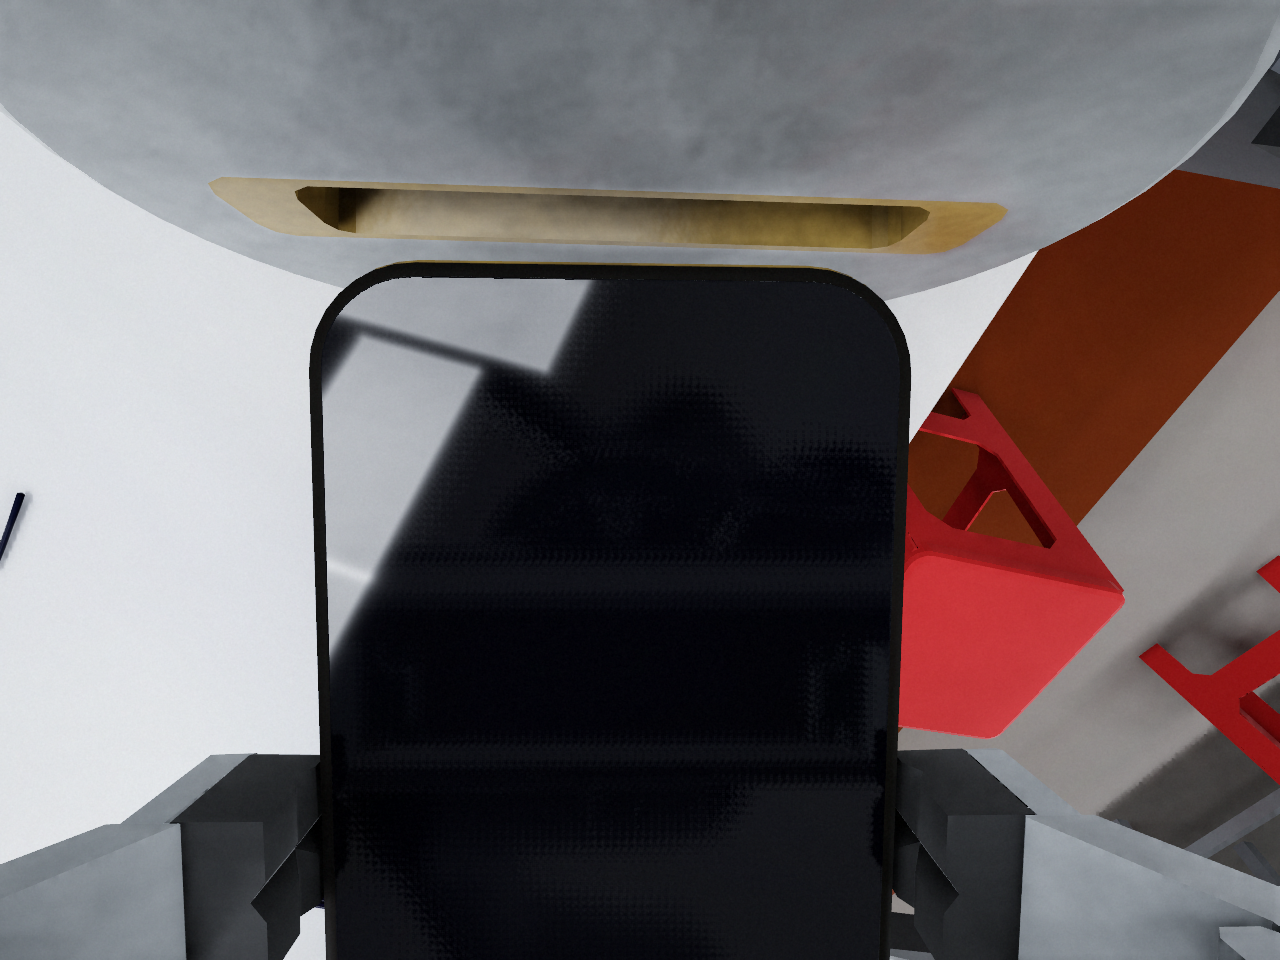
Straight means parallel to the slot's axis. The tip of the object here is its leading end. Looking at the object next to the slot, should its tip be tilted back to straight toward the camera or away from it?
Its tip should be tilted back away from the camera.

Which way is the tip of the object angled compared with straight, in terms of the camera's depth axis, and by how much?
Toward the camera, 3°

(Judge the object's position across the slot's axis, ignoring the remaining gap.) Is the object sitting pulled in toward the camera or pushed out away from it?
Pulled in toward the camera, 1.5 mm.

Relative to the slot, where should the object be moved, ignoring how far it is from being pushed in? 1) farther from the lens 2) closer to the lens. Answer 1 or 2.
1
